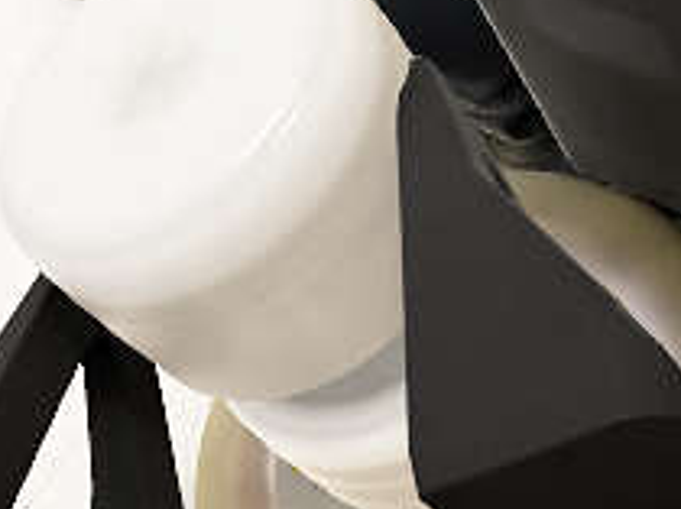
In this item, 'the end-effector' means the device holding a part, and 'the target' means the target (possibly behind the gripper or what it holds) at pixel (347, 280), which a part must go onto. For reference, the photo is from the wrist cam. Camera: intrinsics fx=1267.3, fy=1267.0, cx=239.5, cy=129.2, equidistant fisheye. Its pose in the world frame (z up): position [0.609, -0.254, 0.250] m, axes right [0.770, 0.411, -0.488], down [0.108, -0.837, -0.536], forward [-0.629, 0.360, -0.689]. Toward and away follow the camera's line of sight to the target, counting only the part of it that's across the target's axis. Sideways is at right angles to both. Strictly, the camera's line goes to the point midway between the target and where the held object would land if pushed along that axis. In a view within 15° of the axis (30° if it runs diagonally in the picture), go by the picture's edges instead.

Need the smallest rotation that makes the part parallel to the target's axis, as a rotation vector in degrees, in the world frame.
[1, 4, 0]
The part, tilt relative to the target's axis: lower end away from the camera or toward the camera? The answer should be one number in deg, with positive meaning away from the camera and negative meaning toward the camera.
-4
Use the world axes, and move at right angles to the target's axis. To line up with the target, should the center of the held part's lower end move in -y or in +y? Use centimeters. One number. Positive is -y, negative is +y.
0.00
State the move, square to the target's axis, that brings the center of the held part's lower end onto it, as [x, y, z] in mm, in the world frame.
[-0.2, 0.0, 0.0]
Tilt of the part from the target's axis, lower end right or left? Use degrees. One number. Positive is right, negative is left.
+1
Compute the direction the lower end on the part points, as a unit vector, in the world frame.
[0.06, -0.02, -1.00]
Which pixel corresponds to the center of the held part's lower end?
[293, 223]
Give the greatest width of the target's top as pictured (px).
336 px
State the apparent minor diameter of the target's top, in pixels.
264 px
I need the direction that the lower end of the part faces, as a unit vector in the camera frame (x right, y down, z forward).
[0.53, 0.56, 0.64]
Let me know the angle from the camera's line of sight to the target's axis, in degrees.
38°
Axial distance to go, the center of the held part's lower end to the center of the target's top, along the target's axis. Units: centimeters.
1.77 cm
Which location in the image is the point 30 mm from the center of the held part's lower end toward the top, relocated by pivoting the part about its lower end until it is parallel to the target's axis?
[179, 102]
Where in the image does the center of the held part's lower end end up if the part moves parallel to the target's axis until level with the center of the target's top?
[348, 280]
